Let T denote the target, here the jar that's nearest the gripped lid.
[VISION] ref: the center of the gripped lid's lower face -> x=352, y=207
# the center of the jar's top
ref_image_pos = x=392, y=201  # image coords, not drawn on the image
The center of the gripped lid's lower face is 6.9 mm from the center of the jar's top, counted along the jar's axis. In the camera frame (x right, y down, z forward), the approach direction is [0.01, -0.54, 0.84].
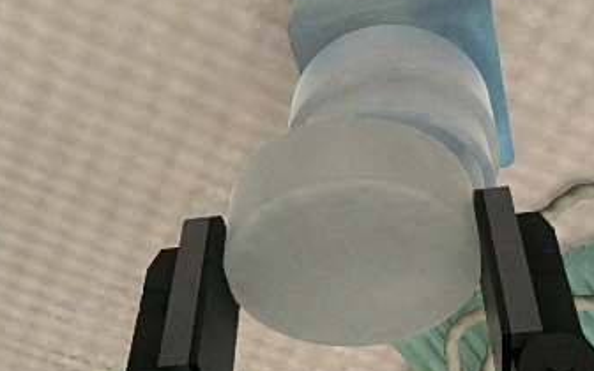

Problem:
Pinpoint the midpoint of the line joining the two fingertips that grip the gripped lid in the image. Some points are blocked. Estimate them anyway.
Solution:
x=352, y=248
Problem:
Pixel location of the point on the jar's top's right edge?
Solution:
x=498, y=202
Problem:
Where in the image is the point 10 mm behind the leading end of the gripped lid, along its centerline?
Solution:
x=353, y=243
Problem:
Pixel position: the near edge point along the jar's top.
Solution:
x=395, y=107
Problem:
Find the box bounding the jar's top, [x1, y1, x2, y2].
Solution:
[289, 109, 497, 282]
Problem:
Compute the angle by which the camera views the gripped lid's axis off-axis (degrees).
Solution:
46
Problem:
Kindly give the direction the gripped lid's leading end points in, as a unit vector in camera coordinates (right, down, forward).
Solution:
[-0.03, -0.72, 0.70]
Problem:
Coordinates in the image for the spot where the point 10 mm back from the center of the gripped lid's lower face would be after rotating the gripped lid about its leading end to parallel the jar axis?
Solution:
x=351, y=234
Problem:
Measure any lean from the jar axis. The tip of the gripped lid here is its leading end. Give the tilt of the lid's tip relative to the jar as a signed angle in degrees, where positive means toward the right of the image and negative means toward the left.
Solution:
-2°
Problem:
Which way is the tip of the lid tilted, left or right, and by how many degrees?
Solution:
Left, 2 degrees
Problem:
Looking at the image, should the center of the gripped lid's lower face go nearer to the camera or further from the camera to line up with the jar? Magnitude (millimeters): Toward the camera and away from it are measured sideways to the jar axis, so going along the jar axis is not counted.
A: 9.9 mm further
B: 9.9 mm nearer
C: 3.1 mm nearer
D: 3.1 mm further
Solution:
D
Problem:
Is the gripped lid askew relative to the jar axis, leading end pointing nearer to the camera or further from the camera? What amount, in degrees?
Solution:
13° nearer
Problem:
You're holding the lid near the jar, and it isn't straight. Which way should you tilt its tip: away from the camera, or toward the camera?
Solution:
away
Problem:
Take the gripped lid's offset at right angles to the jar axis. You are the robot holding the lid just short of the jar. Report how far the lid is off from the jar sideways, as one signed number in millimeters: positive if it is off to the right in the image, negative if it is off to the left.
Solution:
-8.6 mm
